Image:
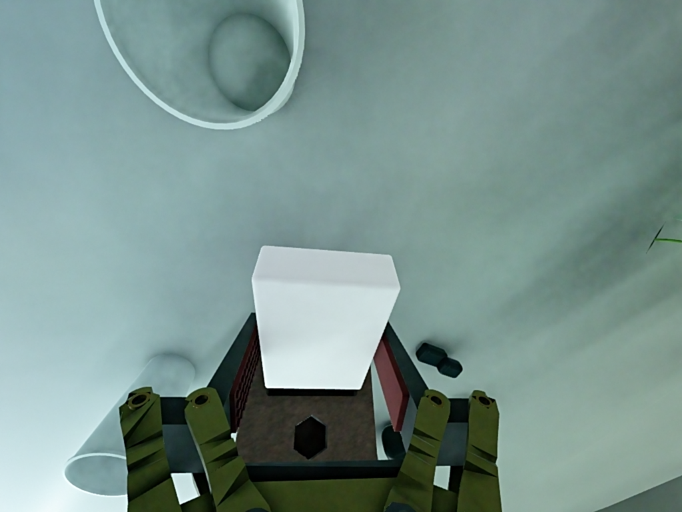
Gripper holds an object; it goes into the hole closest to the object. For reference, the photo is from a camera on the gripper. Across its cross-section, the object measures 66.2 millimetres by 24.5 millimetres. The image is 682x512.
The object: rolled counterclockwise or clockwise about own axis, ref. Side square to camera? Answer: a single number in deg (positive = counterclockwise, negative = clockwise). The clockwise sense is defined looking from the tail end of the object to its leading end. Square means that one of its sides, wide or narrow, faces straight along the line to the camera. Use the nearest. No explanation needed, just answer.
5
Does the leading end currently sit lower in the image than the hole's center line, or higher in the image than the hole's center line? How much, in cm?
0.0 cm
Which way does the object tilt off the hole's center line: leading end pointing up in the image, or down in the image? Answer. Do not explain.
down
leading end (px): (314, 372)
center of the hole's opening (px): (313, 376)
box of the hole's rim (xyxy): [265, 358, 357, 396]
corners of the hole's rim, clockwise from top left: (270, 358), (355, 359), (357, 396), (265, 395)
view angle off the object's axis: 26 degrees
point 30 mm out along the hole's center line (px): (316, 368)
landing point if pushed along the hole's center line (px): (313, 376)
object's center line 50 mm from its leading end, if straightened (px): (320, 354)
